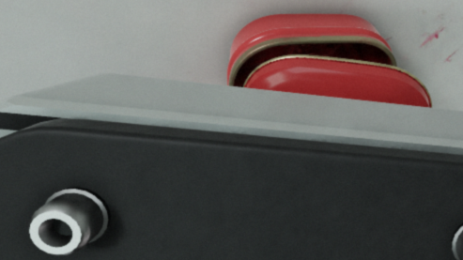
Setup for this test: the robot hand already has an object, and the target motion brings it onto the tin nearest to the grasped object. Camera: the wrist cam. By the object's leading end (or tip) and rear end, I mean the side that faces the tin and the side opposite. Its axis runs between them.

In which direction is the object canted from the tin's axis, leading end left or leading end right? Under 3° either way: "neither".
right
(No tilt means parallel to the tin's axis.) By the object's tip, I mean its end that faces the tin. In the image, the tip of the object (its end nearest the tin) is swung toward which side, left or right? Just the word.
right
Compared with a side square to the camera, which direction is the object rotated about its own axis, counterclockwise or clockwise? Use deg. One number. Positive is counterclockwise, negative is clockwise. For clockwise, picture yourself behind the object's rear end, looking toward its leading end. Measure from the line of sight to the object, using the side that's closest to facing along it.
-2.3
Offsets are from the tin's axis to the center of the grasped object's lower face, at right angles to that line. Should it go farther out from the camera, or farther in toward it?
Farther in toward the camera, 1.3 mm.
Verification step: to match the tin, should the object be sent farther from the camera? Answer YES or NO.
NO
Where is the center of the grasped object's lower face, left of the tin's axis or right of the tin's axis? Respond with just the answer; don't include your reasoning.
right
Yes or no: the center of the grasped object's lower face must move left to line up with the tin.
yes
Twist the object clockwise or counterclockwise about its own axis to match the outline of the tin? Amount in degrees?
clockwise, 0.4°
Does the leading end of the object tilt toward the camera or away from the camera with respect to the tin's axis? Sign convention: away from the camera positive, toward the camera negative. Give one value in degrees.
6.3
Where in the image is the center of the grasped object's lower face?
(330, 166)
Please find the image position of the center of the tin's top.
(312, 140)
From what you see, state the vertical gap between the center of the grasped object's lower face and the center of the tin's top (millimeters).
18.9 mm
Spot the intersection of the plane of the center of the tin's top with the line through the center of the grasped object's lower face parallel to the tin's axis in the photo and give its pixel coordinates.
(323, 139)
